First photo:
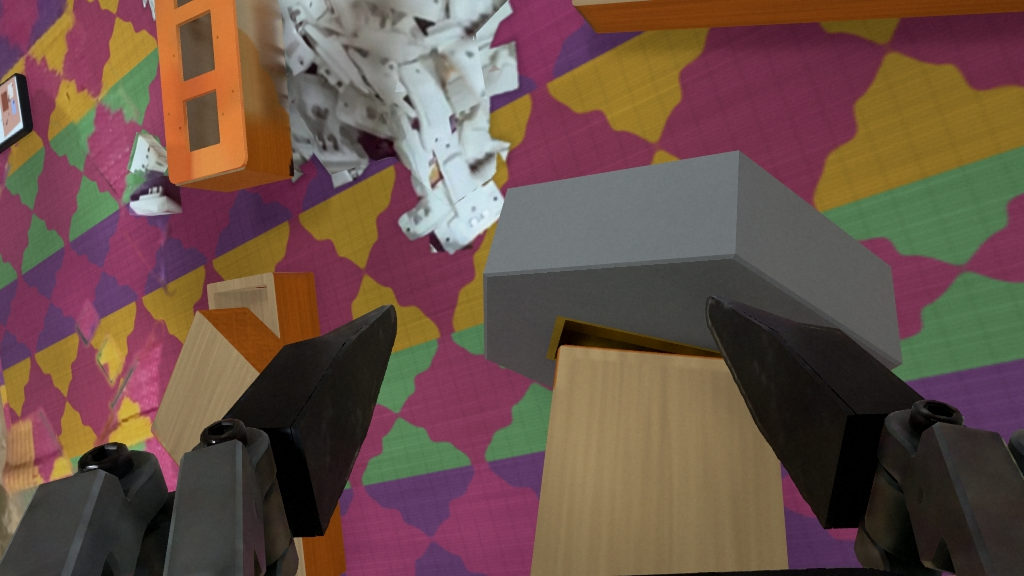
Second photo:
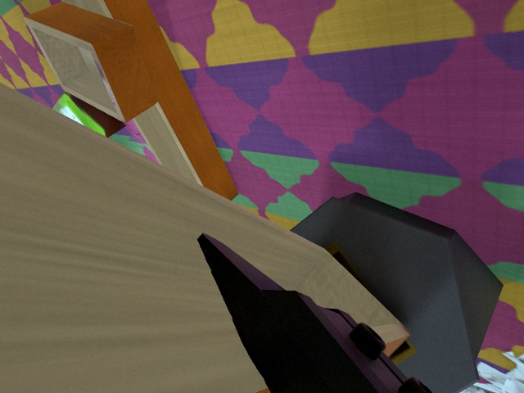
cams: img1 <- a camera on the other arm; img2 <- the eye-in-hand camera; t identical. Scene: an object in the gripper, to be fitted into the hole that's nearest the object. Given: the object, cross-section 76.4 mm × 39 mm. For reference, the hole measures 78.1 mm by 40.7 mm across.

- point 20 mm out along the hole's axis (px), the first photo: [649, 409]
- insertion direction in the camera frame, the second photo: [0.43, 0.24, 0.87]
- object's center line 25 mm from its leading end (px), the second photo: [333, 307]
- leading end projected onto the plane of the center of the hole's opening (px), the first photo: [657, 363]
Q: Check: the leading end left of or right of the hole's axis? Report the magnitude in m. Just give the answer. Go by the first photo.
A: 0.0013 m right
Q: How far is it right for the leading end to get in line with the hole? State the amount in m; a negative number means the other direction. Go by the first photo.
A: -0.0013
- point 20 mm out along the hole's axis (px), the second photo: [339, 312]
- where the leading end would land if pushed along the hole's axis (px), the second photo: [345, 308]
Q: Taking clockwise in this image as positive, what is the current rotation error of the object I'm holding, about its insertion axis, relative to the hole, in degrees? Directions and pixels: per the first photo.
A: -10°
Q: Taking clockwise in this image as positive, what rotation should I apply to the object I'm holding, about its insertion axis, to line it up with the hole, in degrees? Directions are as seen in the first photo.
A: +10°
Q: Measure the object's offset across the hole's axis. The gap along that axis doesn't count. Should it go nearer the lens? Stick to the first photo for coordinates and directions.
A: Yes
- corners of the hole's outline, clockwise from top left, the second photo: [292, 279], [335, 246], [411, 348], [357, 382]
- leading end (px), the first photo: [657, 371]
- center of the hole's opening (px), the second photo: [346, 310]
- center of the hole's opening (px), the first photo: [654, 362]
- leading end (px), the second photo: [344, 308]
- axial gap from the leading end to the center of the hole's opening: 0.0036 m
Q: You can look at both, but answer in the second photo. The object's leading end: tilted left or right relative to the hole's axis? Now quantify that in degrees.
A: 3° right
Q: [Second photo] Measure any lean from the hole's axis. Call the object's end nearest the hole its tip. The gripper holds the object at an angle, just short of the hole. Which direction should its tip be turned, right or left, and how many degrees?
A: Left, 3 degrees
